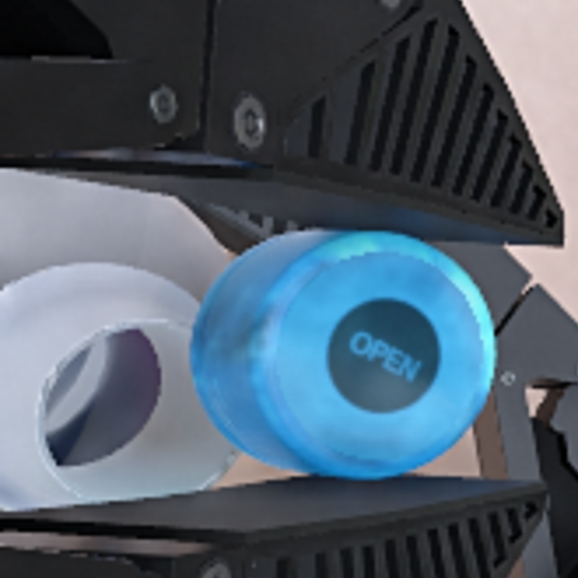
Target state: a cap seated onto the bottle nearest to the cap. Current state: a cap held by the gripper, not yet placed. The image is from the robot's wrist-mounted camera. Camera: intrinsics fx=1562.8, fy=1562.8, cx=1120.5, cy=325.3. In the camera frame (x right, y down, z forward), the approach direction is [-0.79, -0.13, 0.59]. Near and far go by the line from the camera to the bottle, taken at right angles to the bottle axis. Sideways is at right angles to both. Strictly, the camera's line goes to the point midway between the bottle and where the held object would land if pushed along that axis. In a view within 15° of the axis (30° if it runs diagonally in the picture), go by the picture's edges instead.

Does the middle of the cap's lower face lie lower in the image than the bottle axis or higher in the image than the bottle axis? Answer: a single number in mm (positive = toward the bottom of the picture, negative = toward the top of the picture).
-14.0
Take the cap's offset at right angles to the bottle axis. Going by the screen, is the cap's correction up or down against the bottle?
The correction is down on the screen.
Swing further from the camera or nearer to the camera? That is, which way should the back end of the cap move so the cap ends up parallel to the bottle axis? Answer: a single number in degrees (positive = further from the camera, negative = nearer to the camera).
3
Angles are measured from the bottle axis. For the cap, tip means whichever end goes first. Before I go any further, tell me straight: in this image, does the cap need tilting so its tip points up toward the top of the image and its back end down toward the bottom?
Yes
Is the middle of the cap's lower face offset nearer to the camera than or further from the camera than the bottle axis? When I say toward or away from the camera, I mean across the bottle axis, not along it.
Further
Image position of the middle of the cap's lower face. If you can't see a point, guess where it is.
(319, 351)
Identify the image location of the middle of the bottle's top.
(146, 414)
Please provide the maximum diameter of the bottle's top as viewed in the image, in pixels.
230 px
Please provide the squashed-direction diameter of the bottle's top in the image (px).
198 px
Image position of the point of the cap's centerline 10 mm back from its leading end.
(357, 353)
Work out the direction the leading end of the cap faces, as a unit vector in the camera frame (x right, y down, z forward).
[-0.79, -0.02, 0.62]
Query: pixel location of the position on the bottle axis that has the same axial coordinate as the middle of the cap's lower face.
(161, 420)
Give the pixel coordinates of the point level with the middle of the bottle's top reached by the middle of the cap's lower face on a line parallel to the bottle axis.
(303, 346)
